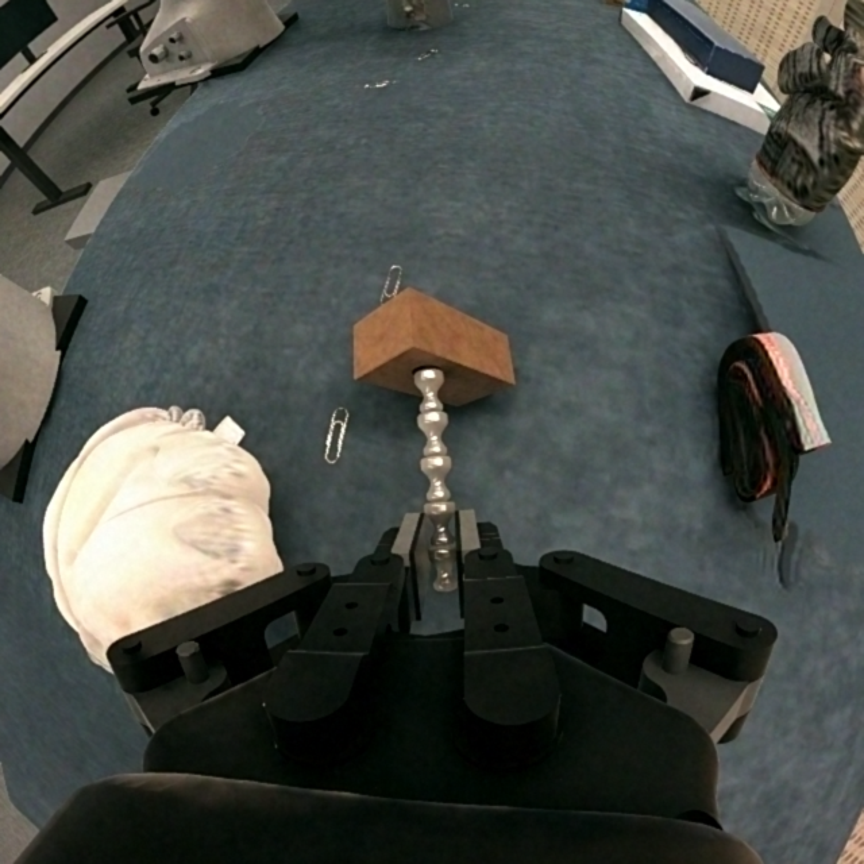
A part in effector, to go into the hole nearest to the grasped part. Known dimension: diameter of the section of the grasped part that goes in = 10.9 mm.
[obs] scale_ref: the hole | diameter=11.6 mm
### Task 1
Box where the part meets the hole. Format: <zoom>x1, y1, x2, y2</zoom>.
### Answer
<zoom>350, 330, 510, 490</zoom>
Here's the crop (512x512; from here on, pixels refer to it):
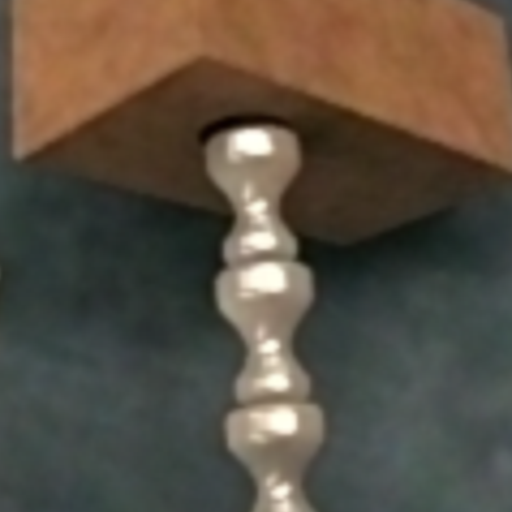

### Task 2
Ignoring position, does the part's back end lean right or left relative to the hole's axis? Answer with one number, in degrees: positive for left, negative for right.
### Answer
0.4

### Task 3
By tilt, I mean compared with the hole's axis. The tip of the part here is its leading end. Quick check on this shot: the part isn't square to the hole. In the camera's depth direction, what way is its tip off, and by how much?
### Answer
Toward the camera, 5.4°

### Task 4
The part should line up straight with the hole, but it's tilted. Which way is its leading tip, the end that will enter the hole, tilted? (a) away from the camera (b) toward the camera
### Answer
b

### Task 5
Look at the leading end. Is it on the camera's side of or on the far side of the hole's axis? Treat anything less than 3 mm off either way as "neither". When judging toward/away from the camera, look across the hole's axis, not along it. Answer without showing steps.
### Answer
Camera's side

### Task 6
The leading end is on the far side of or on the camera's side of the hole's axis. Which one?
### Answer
Camera's side

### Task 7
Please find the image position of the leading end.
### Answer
[251, 138]

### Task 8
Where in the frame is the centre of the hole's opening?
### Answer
[245, 134]

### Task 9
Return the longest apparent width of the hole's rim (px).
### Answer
96

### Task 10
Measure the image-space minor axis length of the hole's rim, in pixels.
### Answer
39

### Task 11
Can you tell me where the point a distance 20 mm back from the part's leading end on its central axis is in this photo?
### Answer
[264, 304]

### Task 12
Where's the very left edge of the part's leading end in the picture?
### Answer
[205, 141]

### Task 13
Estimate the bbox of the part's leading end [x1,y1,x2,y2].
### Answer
[205, 122, 297, 152]

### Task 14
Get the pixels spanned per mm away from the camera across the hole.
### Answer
3.3

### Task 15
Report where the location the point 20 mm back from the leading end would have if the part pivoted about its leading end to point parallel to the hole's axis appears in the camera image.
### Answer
[265, 300]

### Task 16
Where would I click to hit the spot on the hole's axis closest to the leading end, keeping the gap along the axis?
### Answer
[247, 151]
